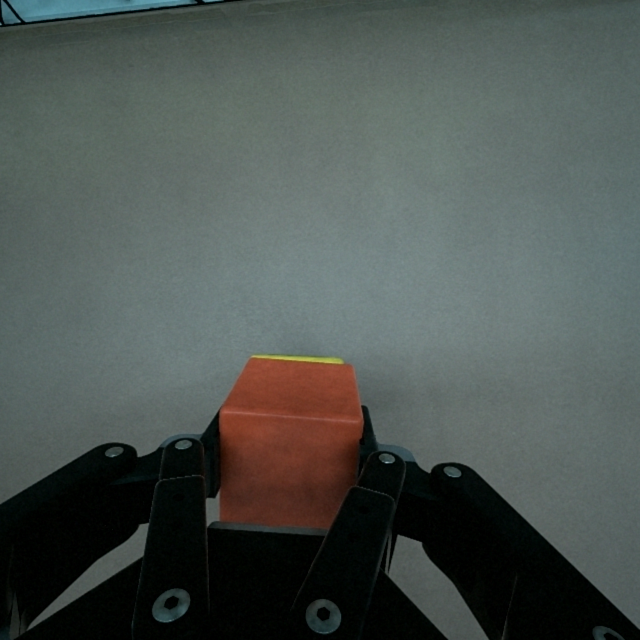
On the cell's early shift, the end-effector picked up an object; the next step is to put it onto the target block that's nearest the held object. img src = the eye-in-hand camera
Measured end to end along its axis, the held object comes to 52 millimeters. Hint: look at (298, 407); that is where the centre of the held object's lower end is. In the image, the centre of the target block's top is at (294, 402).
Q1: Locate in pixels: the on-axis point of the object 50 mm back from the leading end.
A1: (288, 474)
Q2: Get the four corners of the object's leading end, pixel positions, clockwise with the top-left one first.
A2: (249, 355), (353, 363), (344, 455), (247, 448)
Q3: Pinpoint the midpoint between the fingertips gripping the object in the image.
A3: (296, 420)
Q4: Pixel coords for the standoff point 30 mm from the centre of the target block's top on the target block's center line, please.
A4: (291, 412)
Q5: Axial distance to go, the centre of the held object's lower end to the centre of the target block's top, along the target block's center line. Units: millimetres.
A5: Unclear from nearly end-on: probably 8 to 29 mm. A side view would settle it.
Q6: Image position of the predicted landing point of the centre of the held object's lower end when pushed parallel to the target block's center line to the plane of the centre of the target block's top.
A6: (299, 403)
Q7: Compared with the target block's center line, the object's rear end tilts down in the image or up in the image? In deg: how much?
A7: Down, 20°
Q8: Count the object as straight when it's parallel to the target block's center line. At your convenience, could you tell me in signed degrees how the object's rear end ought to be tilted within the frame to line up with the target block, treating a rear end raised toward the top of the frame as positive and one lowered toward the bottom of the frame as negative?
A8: +20°
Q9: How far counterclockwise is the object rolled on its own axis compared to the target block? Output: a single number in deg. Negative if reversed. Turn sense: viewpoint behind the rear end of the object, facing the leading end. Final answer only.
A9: -2
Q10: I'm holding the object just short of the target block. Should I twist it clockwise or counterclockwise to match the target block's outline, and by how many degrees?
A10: Counterclockwise, 2 degrees.
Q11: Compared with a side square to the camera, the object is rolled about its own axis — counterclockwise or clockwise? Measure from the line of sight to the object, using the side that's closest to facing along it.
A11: Counterclockwise
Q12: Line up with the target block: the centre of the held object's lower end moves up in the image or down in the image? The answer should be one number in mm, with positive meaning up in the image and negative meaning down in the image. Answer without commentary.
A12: 0.5
